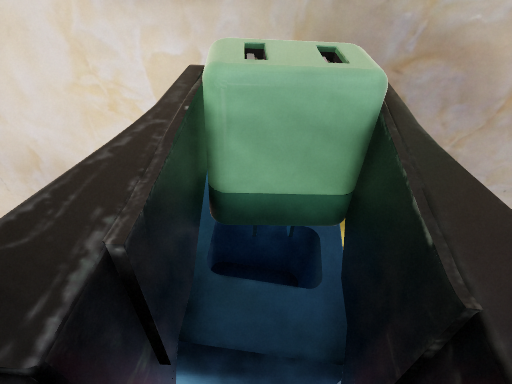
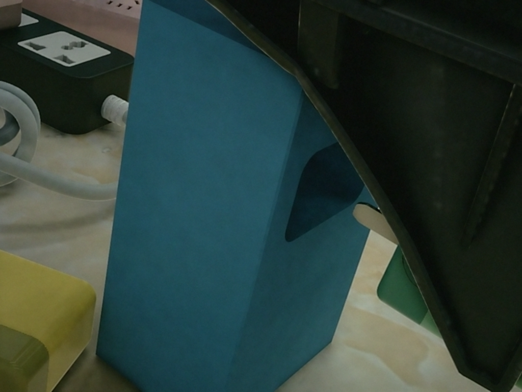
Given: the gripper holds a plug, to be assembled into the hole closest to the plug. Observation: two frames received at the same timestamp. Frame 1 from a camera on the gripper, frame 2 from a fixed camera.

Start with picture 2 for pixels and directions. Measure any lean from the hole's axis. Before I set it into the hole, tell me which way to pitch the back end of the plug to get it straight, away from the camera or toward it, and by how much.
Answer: Toward the camera by 8°
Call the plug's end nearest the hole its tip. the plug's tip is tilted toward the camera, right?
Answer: yes
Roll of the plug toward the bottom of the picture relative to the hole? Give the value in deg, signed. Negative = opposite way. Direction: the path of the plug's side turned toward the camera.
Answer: 6
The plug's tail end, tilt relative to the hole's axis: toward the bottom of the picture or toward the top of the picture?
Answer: Down
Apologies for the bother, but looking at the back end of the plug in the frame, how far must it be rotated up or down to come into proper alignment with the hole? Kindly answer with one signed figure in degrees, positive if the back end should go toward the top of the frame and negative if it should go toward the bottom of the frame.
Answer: +2°
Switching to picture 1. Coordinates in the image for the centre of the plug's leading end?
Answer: [271, 233]
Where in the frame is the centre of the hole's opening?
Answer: [266, 248]
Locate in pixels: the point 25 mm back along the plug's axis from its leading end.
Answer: [278, 177]
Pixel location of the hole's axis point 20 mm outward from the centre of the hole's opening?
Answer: [276, 215]
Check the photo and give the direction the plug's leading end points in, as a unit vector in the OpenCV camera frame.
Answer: [-0.05, 0.77, 0.64]
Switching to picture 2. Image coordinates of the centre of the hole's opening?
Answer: [336, 180]
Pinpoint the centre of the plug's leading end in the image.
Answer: [365, 197]
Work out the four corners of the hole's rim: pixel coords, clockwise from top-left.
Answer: [306, 156], [386, 118], [360, 199], [280, 248]
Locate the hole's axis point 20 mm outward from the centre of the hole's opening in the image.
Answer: [398, 214]
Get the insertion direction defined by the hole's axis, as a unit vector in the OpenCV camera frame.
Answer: [-0.78, -0.45, 0.43]
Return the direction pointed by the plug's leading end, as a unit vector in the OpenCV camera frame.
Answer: [-0.81, -0.50, 0.30]
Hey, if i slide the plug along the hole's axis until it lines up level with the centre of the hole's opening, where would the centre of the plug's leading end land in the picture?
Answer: [335, 180]
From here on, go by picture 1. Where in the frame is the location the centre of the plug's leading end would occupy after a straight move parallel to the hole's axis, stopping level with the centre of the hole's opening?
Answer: [266, 248]
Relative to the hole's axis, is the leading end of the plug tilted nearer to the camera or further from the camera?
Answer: Nearer
